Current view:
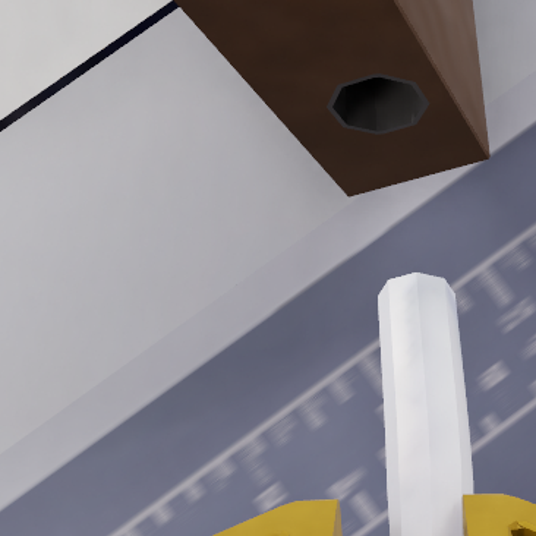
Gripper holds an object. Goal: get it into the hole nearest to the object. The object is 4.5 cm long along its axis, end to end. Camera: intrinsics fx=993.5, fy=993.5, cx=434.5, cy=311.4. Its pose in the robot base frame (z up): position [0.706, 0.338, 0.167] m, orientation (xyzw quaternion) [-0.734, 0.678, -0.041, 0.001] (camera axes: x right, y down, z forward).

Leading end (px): (416, 294)
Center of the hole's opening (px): (378, 105)
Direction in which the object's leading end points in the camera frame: [-0.04, -0.85, 0.53]
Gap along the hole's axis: 29 mm
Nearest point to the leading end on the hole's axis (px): (389, 312)
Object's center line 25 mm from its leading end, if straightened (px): (432, 518)
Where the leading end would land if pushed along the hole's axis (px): (402, 82)
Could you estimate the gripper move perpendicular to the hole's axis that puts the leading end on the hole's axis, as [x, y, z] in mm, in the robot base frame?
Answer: [-2.0, 2.7, -4.1]
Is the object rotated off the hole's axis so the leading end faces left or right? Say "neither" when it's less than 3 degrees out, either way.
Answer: neither
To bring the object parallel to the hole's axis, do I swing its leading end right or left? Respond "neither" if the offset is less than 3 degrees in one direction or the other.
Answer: neither
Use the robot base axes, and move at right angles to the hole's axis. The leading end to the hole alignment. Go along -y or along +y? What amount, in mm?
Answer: +y, 3 mm
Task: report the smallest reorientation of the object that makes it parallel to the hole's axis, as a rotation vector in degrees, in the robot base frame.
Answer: [2, -6, 2]
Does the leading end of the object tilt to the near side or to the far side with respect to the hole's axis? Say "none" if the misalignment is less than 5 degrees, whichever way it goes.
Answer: Far side
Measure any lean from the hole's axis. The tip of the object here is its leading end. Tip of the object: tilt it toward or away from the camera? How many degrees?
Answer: Toward, 6°
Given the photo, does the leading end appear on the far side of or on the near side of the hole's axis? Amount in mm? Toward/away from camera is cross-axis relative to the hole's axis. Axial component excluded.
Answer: Near side, 4 mm
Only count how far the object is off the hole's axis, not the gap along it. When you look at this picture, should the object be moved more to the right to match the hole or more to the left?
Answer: left
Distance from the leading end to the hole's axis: 5 mm
